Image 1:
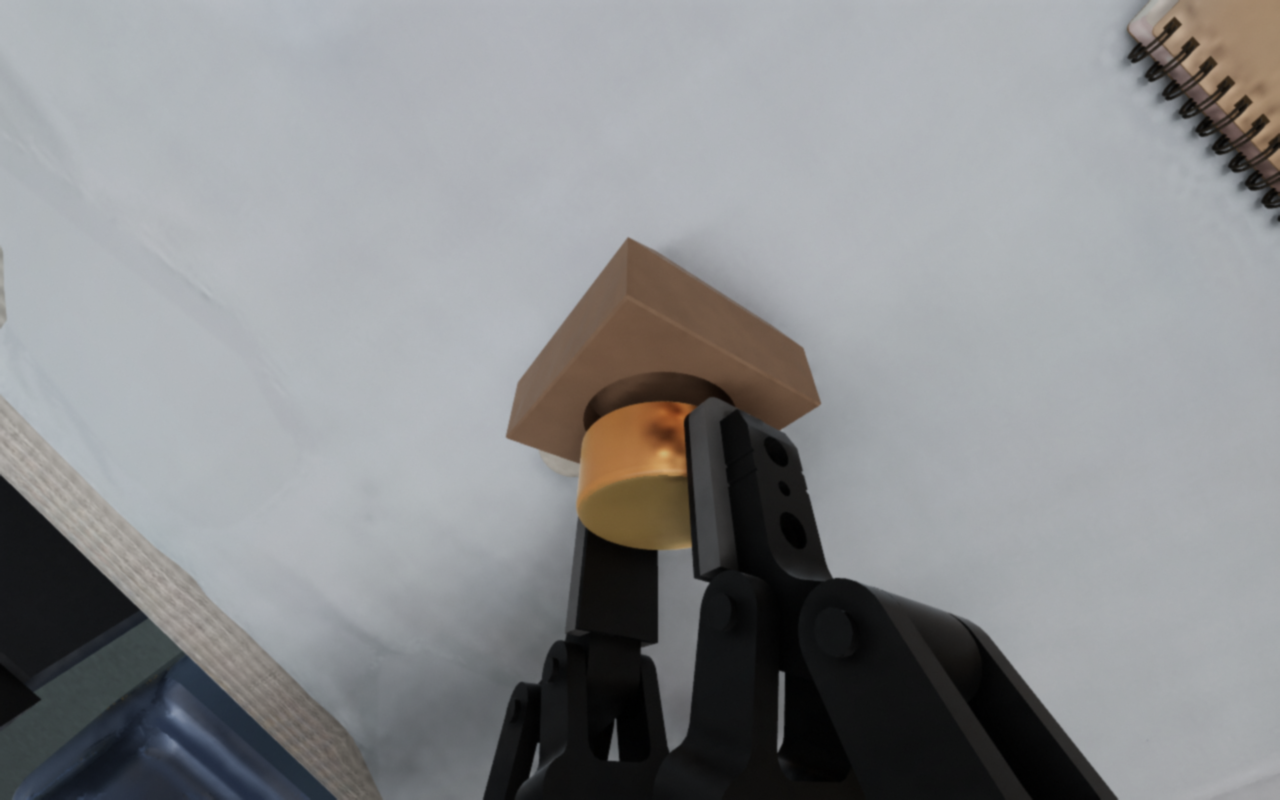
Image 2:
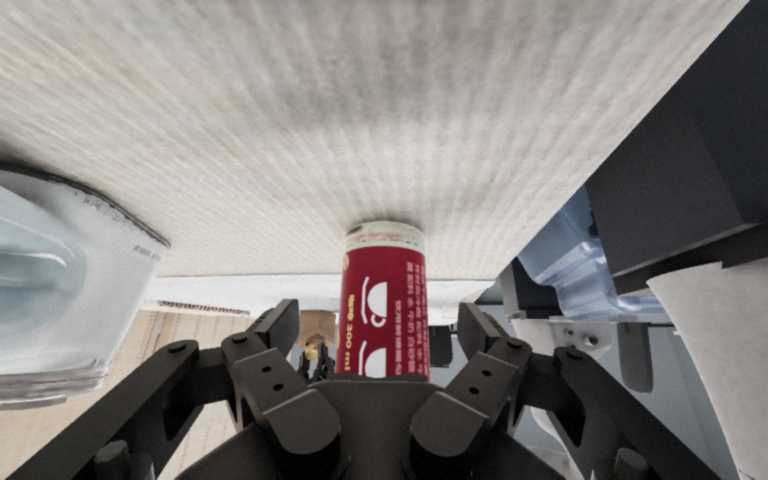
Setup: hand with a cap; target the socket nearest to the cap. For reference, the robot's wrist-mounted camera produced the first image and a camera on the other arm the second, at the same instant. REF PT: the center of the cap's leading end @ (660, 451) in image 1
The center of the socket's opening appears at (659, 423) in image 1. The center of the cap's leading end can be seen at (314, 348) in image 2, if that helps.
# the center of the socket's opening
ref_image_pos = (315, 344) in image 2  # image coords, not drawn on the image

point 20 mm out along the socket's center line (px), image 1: (662, 489)
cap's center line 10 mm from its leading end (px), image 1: (661, 485)
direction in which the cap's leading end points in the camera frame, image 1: [0.02, -0.76, 0.65]
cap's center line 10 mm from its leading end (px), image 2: (314, 352)
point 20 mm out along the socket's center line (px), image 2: (314, 352)
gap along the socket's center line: 9.0 mm
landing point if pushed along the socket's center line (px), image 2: (315, 344)
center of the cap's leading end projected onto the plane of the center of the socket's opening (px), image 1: (659, 423)

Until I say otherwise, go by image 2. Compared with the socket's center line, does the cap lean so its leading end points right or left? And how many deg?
left, 1°

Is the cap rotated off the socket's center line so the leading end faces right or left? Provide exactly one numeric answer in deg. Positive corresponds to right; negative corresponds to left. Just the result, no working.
-1

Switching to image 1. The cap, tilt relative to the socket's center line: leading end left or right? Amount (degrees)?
right, 1°
